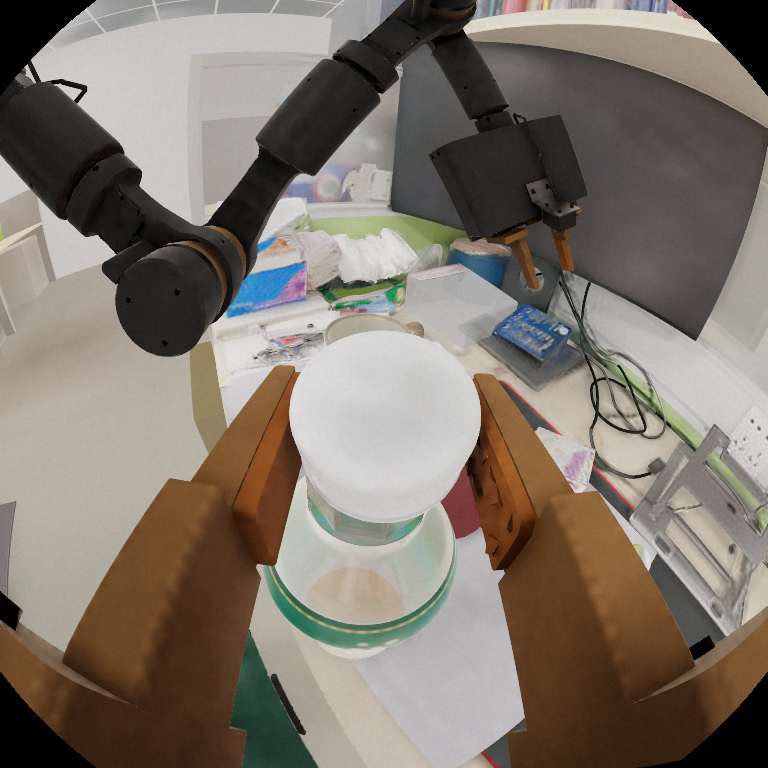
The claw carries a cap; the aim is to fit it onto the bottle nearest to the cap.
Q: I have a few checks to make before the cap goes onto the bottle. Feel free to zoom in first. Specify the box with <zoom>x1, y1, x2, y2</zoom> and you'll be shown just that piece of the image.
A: <zoom>220, 310, 470, 560</zoom>
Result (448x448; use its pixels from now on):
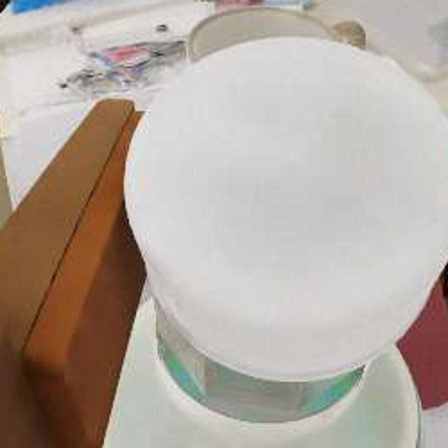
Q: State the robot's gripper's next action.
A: Swing the cap's tail end 2° to the right and 15° away from the viewer, pivoting on its leading end. Shift the cap 1.7 mm to the left and 2.4 mm toward the viewer. Then slide it straight on.
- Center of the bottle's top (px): (269, 280)
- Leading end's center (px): (291, 239)
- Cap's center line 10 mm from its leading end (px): (295, 193)
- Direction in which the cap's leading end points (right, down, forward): [-0.04, 0.58, 0.82]
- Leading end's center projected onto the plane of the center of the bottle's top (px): (287, 264)
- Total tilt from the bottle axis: 15°
